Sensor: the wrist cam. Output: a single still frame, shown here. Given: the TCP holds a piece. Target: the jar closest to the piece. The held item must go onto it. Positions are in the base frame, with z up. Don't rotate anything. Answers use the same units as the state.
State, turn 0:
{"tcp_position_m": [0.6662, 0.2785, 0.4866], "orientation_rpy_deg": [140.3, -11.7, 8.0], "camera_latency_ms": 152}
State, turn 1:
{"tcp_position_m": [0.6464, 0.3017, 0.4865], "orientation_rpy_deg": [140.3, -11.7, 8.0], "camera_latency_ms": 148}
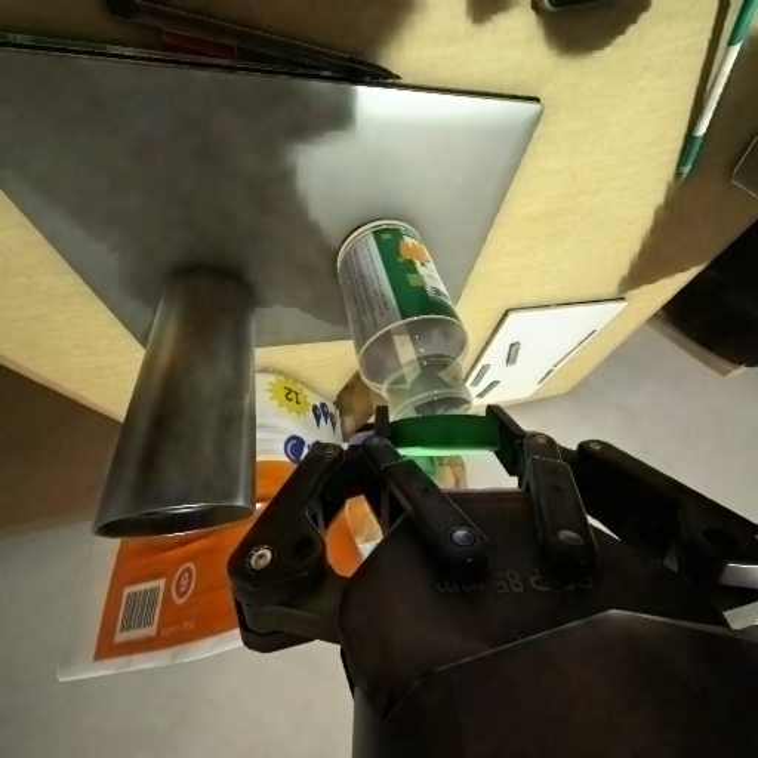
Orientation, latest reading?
[140.3, -11.7, 8.0]

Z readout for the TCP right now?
0.4865 m

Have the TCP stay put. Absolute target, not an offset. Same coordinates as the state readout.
[0.6464, 0.3017, 0.4865]
